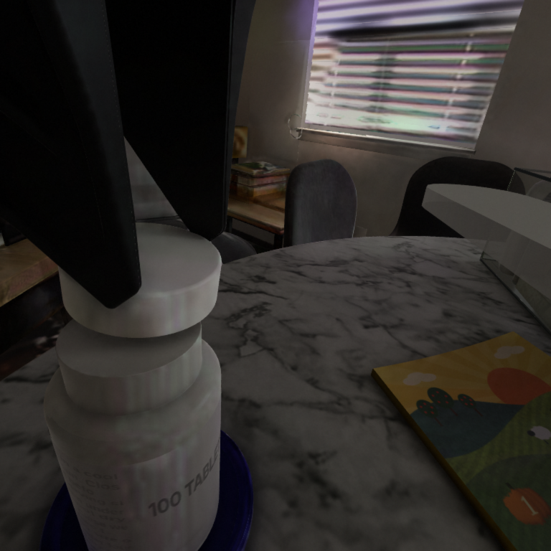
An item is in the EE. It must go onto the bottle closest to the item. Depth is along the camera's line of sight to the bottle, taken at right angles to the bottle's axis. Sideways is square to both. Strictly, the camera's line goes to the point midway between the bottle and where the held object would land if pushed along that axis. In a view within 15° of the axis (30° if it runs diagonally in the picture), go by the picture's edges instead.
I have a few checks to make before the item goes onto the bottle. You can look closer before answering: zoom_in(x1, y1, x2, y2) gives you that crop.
zoom_in(0, 180, 250, 430)
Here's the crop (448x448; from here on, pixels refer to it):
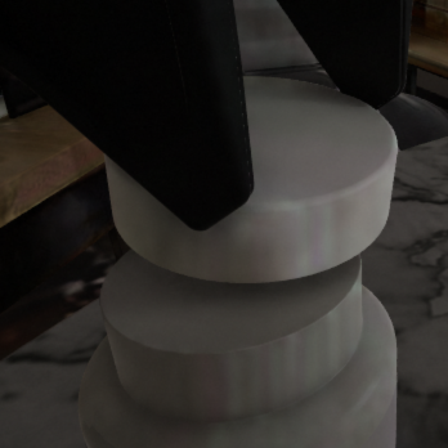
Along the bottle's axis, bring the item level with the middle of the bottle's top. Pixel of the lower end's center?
[264, 224]
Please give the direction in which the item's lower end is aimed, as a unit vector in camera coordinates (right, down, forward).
[-0.18, 0.84, 0.50]
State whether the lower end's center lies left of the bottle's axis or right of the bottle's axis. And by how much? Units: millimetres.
right, 5.1 mm
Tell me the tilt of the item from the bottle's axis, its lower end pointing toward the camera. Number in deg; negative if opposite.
-6
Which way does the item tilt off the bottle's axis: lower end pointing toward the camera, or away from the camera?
away
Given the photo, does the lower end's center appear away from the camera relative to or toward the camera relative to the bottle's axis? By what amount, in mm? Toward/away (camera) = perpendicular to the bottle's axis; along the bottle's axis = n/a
away, 12.6 mm
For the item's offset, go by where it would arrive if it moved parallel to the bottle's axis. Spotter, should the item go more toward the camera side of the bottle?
Yes
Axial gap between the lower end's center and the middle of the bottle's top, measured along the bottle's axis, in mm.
5.4 mm
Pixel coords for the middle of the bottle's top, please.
[239, 267]
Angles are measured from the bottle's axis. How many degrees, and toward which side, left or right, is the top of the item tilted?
4 degrees, right
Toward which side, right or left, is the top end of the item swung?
right
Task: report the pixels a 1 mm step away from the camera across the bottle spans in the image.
3.4
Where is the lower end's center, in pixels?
[261, 199]
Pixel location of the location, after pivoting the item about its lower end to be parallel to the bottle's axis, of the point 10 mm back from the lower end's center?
[256, 150]
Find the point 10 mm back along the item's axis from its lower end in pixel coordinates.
[260, 153]
